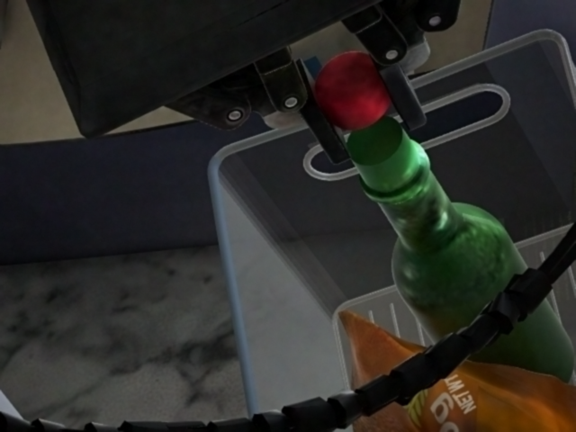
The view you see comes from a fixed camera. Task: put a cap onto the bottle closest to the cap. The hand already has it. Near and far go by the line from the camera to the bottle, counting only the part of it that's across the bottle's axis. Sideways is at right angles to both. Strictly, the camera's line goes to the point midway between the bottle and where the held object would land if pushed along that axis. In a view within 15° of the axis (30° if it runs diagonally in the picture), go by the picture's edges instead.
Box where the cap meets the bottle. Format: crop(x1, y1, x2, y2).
crop(290, 30, 450, 190)
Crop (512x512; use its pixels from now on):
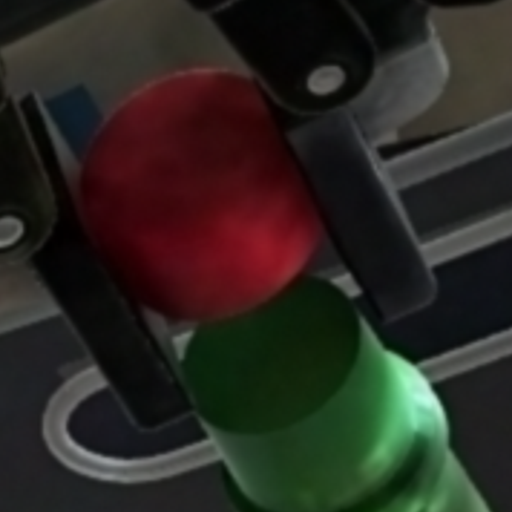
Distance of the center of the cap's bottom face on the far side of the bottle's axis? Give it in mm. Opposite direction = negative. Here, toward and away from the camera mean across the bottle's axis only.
4.0
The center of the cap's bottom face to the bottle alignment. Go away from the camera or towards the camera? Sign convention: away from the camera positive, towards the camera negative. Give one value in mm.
-4.0
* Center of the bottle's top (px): (270, 352)
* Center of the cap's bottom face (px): (222, 229)
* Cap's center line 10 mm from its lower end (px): (190, 177)
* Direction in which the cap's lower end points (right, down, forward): [0.37, 0.51, 0.77]
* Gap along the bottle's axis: 17.2 mm
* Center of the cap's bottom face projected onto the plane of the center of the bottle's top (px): (277, 315)
